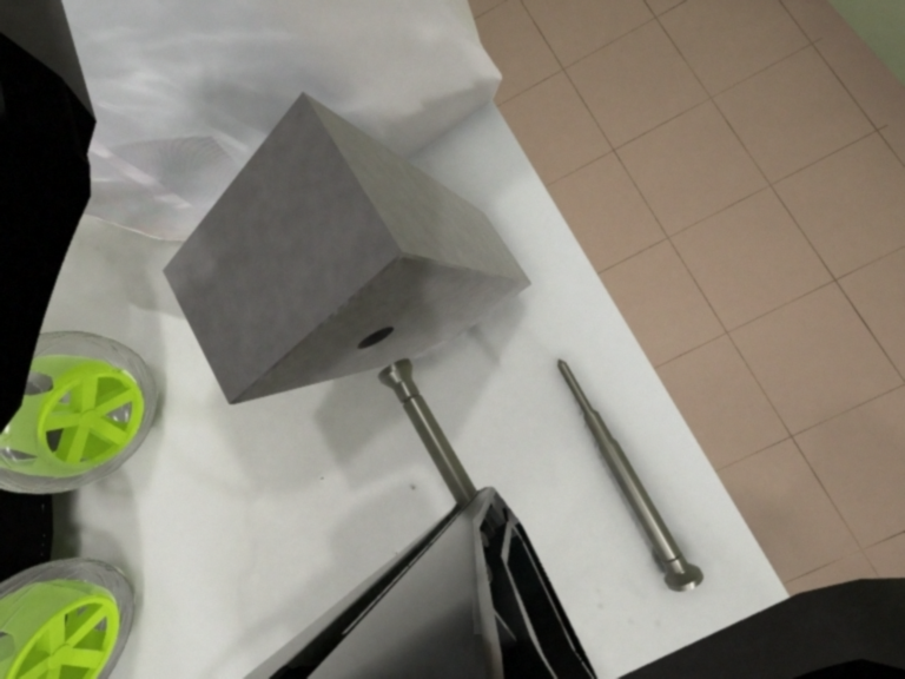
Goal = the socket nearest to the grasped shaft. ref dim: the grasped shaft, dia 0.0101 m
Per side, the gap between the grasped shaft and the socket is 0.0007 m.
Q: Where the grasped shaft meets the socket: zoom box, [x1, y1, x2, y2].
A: [300, 300, 500, 500]
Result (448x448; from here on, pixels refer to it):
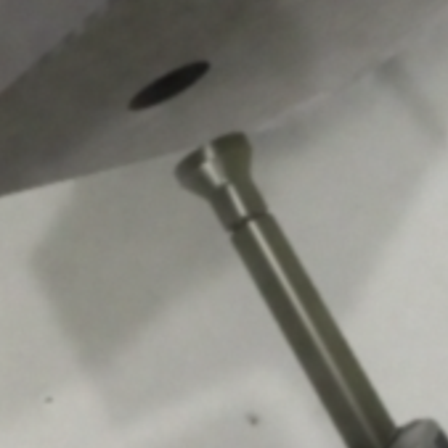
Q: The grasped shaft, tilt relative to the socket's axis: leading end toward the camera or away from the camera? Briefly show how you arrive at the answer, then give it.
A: If it were straight, the grasped shaft would be seen about 80° from end-on
It's seen about 73° from end-on
Its rear end leans 80 - 73 = 7° toward the camera, so its leading end points away from the camera
Final answer: away
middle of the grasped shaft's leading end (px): (208, 151)
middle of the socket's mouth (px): (169, 86)
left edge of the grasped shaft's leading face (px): (171, 172)
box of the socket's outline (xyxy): [128, 61, 209, 110]
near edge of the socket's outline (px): (163, 75)
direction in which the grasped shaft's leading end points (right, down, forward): [-0.52, -0.81, 0.28]
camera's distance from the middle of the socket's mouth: 11.2 cm
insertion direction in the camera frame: [-0.52, -0.84, 0.15]
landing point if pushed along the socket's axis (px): (169, 86)
